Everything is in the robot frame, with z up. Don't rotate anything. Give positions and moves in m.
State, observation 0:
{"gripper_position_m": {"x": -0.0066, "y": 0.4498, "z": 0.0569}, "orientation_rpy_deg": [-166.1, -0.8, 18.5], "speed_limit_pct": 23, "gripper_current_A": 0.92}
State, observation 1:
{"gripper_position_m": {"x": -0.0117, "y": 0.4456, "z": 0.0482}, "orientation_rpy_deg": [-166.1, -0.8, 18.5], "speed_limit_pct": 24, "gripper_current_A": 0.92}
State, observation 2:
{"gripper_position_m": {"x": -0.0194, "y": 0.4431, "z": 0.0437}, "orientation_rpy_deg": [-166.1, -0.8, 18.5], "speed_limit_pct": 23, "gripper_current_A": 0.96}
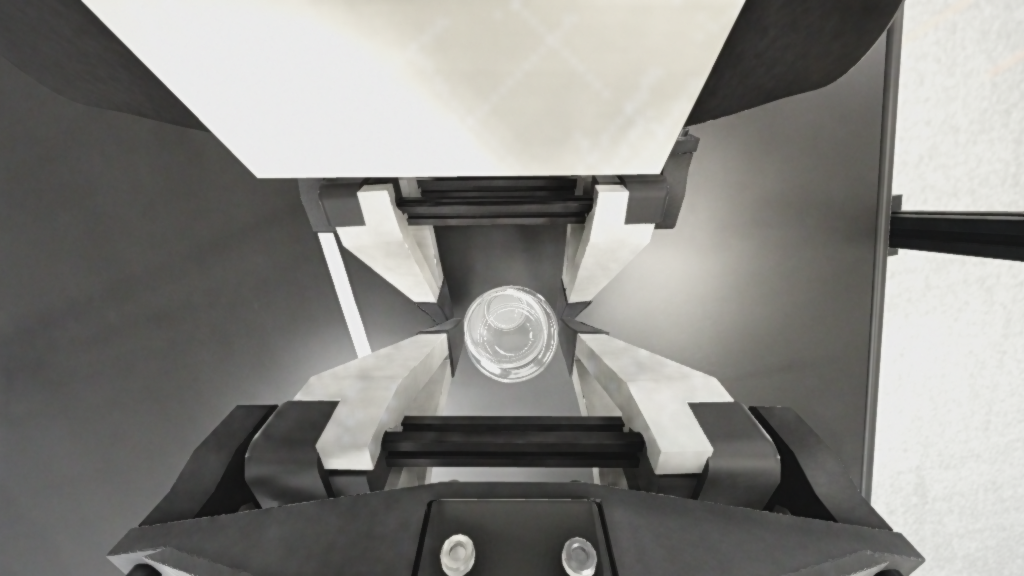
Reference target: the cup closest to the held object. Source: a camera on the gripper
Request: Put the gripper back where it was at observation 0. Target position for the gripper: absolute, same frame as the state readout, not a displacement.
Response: {"x": -0.0066, "y": 0.4498, "z": 0.0569}
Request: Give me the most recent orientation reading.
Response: [-166.1, -0.8, 18.5]
